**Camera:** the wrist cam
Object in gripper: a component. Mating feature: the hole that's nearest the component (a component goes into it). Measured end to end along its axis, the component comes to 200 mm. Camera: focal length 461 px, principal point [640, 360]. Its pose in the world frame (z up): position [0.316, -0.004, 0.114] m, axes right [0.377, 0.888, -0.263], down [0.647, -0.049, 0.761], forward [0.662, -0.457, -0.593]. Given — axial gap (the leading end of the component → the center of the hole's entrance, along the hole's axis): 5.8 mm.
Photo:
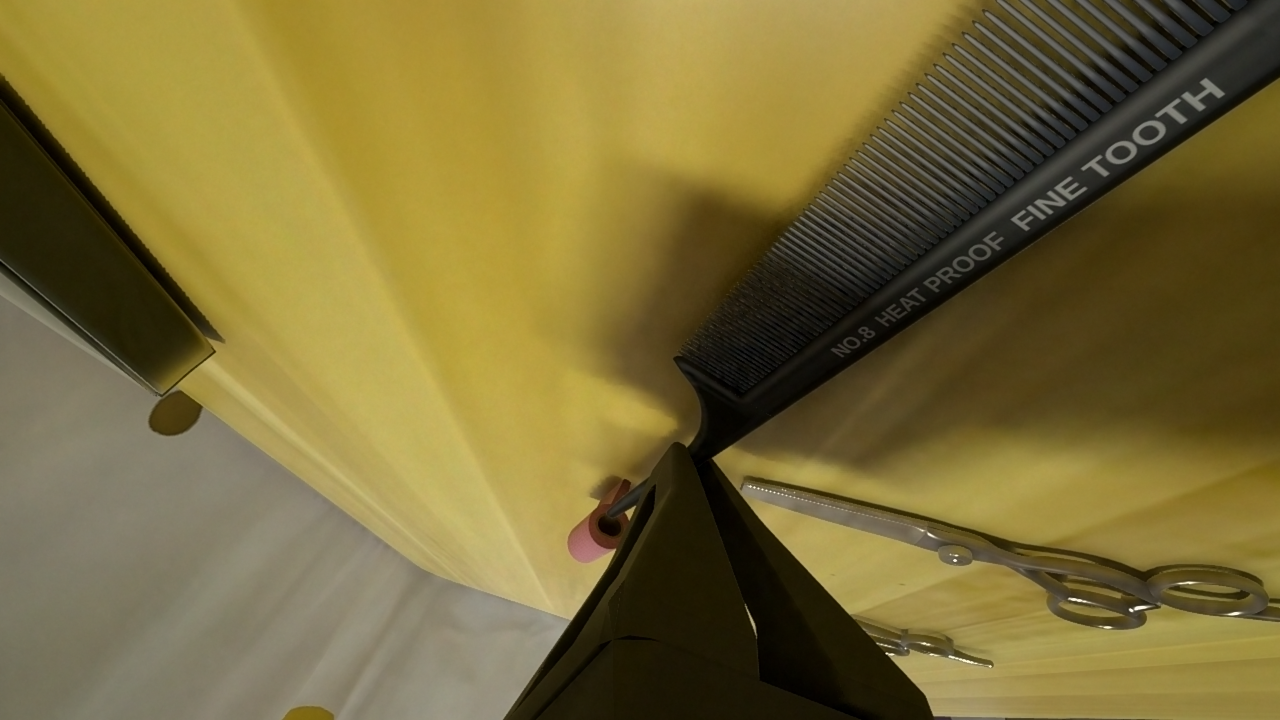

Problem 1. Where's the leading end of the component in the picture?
[609, 515]
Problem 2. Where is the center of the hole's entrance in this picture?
[609, 525]
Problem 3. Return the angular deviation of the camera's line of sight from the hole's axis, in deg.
21°
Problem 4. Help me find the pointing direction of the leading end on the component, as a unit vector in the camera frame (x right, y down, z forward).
[-0.42, 0.50, 0.76]
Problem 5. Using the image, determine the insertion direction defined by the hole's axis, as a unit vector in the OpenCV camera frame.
[-0.35, 0.50, 0.79]
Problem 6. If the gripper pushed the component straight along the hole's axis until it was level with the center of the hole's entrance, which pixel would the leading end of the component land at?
[605, 518]
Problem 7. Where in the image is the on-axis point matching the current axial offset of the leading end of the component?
[613, 522]
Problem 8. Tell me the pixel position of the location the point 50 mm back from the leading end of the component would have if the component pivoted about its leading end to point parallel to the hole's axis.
[657, 478]
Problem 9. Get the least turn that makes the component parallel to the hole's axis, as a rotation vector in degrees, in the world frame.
[2, 2, 4]
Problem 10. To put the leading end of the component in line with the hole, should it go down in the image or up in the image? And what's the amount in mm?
down, 2.7 mm
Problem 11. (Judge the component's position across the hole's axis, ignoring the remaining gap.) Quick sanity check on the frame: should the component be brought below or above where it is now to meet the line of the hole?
Below
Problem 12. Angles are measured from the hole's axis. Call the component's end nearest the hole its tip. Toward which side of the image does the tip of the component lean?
Left
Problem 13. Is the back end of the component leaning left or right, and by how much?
Right, 4°
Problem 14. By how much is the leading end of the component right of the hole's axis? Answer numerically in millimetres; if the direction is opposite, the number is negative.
-1.9
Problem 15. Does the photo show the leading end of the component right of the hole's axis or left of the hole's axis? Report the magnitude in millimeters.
left, 1.9 mm
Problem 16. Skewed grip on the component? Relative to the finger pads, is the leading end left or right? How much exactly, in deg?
left, 2°
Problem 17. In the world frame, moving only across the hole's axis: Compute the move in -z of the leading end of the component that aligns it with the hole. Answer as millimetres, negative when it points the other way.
-2.1
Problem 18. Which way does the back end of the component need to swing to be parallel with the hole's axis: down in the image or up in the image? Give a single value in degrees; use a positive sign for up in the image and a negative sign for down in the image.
-1
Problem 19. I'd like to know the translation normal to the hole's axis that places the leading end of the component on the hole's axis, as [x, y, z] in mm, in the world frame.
[1.8, 1.8, 2.1]
